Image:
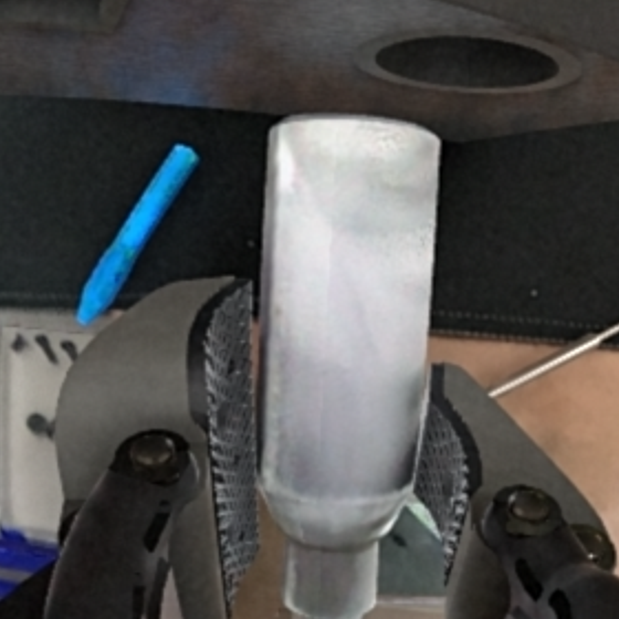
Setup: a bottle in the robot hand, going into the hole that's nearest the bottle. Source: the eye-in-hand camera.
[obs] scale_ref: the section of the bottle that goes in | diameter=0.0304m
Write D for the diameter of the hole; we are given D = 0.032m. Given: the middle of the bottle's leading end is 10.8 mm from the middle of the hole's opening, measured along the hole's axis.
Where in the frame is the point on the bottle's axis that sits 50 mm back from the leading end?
[338, 395]
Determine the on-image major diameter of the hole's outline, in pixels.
185 px
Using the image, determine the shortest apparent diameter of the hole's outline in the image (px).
51 px
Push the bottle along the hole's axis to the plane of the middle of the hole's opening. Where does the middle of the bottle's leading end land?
[357, 67]
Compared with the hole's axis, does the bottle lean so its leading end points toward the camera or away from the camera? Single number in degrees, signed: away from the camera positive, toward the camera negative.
0
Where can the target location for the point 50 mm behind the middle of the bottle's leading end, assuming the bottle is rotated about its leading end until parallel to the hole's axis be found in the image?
[339, 395]
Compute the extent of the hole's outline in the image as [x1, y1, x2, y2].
[374, 36, 559, 88]
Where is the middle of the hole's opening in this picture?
[466, 65]
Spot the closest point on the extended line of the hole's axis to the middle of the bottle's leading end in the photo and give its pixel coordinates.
[464, 124]
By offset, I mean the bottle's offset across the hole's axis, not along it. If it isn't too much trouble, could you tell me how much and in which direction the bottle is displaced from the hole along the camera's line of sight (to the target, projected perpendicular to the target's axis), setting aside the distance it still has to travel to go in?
5.9 mm away from the camera
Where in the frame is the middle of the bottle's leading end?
[354, 123]
